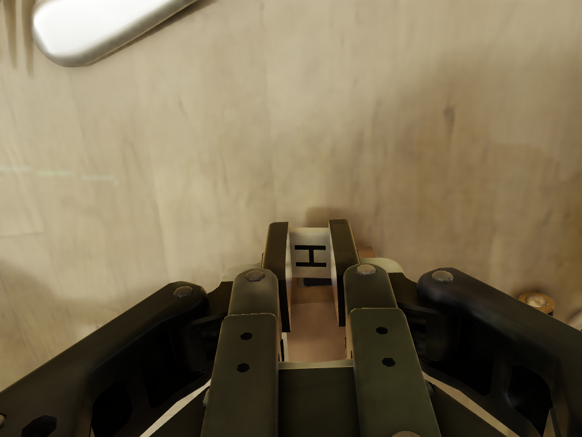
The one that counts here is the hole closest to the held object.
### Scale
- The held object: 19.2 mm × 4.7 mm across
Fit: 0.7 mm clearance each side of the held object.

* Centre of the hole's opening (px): [330, 280]
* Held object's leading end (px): [311, 275]
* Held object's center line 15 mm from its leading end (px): [310, 240]
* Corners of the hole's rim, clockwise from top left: [303, 277], [356, 274], [359, 282], [304, 286]
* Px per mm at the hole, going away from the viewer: 1.4
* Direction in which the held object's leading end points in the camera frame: [0.06, 0.91, 0.42]
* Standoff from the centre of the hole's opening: 2.4 mm
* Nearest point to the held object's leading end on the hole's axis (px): [330, 274]
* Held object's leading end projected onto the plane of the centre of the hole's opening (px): [312, 281]
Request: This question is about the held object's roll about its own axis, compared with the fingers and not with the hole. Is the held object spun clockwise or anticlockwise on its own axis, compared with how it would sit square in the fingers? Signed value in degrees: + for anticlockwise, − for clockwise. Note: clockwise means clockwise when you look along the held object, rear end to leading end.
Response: -8
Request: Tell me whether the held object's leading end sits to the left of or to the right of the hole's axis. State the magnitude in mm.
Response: Left, 7.0 mm
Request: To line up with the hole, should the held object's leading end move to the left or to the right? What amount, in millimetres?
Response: Right, 7.0 mm
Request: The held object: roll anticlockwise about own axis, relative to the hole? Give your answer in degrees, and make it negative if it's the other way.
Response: -11
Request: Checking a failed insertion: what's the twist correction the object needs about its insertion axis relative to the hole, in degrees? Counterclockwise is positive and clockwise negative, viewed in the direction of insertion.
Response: 11°
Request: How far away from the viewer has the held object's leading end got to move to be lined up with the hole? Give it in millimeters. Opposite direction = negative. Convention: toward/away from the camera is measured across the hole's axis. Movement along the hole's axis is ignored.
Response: 0.3
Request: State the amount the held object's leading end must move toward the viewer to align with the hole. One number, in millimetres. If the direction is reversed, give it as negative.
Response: -0.3
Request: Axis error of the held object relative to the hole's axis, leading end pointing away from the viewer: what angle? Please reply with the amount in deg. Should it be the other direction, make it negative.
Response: 1
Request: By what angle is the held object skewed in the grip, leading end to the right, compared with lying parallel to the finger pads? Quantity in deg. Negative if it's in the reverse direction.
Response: 0
